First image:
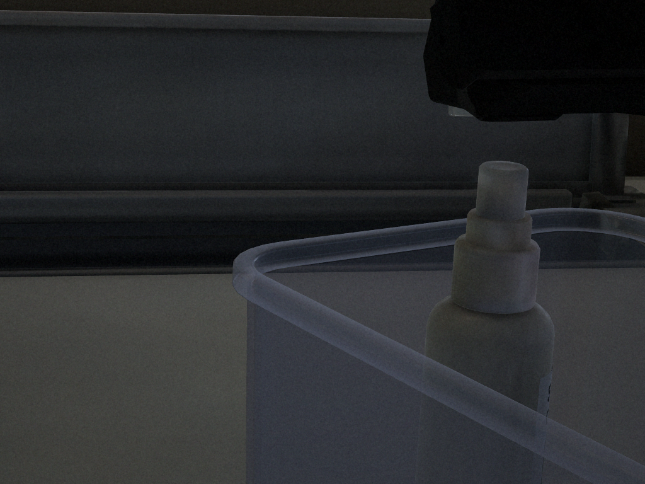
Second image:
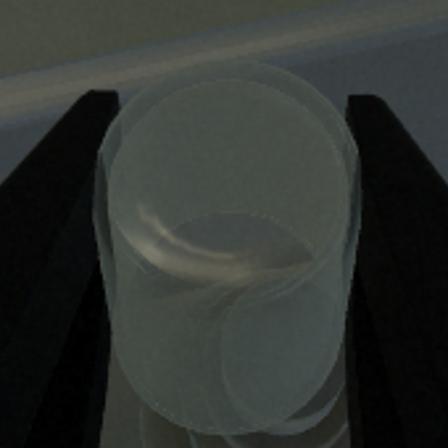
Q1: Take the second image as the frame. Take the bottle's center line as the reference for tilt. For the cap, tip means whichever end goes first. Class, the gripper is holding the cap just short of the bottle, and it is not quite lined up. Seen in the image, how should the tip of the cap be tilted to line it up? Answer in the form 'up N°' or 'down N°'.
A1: up 11°

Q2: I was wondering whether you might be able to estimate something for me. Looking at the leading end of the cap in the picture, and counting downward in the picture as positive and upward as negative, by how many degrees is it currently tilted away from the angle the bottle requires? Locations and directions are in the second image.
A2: +11°

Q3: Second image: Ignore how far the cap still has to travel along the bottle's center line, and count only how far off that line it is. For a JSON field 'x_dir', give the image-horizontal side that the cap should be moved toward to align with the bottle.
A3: right

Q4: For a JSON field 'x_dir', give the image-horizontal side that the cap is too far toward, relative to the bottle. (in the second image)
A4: left

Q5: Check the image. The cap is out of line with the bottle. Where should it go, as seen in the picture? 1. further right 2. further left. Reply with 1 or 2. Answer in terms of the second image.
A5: 1
